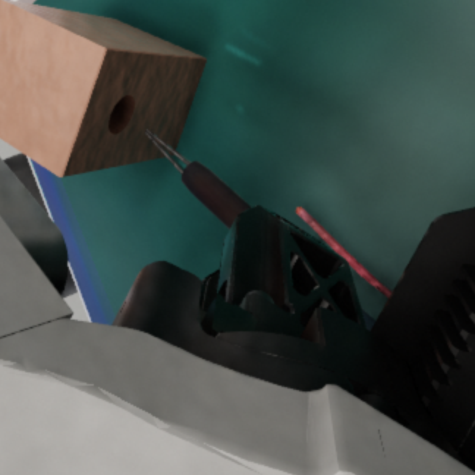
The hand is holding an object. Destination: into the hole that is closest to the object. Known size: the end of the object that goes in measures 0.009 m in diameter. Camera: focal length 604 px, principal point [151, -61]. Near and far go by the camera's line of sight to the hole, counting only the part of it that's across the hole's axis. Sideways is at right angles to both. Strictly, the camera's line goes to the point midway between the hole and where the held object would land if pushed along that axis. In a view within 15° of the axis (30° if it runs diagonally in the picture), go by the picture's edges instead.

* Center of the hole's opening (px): [121, 114]
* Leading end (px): [146, 130]
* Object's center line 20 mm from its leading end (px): [184, 166]
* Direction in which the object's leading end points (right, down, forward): [-0.61, -0.33, 0.72]
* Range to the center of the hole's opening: 21.7 cm
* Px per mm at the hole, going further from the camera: 1.4
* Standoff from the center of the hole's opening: 10 mm
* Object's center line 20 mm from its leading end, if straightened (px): [196, 157]
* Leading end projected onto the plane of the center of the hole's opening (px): [123, 118]
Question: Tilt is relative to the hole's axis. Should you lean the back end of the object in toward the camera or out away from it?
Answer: away
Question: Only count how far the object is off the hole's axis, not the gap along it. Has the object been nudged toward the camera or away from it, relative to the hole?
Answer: Away from it
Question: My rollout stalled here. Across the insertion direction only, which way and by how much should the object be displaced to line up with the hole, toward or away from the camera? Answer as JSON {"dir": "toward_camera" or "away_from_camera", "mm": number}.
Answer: {"dir": "toward_camera", "mm": 2}
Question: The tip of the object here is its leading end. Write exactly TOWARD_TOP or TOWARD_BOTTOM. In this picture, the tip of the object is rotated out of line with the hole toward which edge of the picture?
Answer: TOWARD_TOP
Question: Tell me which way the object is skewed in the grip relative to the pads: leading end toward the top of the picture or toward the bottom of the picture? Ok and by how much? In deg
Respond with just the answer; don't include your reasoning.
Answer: 2 degrees down
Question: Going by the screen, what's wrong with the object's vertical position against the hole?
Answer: It's low
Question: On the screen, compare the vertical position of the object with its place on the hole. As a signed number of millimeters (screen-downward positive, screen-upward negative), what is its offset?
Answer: +1 mm
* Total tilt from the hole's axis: 15 degrees
